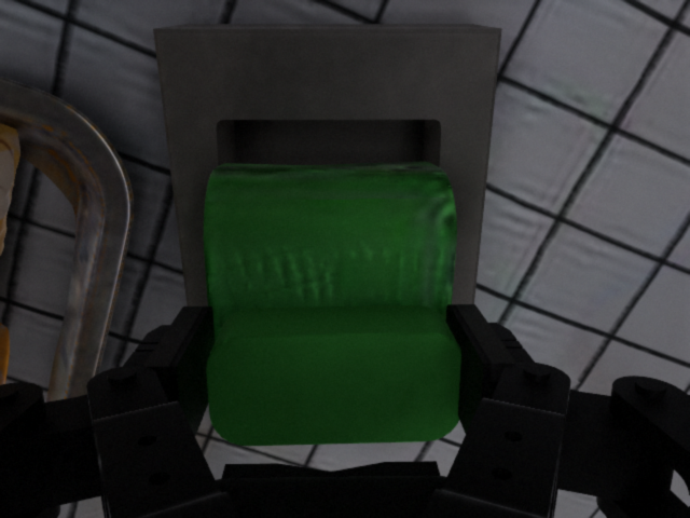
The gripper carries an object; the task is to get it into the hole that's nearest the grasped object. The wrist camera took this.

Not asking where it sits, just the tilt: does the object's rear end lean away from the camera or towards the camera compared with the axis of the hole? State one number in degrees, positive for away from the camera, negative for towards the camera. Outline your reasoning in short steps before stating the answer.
If it were straight, the object would be seen about 24° from end-on
It's seen about 16° from end-on
Its rear end leans 24 - 16 = 8° towards the camera, so its leading end points away from the camera
Answer: -8

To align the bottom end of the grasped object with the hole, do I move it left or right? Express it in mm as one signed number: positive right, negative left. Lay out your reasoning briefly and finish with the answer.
Leading end at (327, 263), hole at (329, 225)
Gap along the axis ≈ 6.5 mm
Pushed straight in, it lands at (327, 255)
Its miss has a component of 1.5 px left
Scale that way ≈ 3.1 px/mm
Offset = 1.5 / 3.1 = 0.5 mm
Answer: +0.5

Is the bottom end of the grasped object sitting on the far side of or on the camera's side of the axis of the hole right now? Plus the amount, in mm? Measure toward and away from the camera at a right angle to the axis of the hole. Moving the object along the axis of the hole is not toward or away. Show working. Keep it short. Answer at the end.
Leading end at (327, 263), hole at (329, 225)
Gap along the axis ≈ 6.5 mm
Pushed straight in, it lands at (327, 255)
Its miss has a component of 30.0 px away from the camera
Scale that way ≈ 2.88 px/mm
Offset = 30.0 / 2.88 = 10.4 mm
Answer: far side, 10.4 mm

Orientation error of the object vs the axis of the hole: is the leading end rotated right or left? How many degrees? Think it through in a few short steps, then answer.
Leading end at (327, 263)
50 mm back along its center line: (328, 321)
If it were straight, that would be at (325, 349)
The difference has a component of 2.6 px right
At about 4.25 px/mm, that's 2.6 / 4.25 = 0.6 mm
Its rear end leans asin(0.6 / 50) = 1° that way, so its leading end points left
Answer: left, 1°
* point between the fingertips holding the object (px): (330, 343)
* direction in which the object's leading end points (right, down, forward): [-0.03, -0.27, 0.96]
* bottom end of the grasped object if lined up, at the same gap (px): (329, 232)
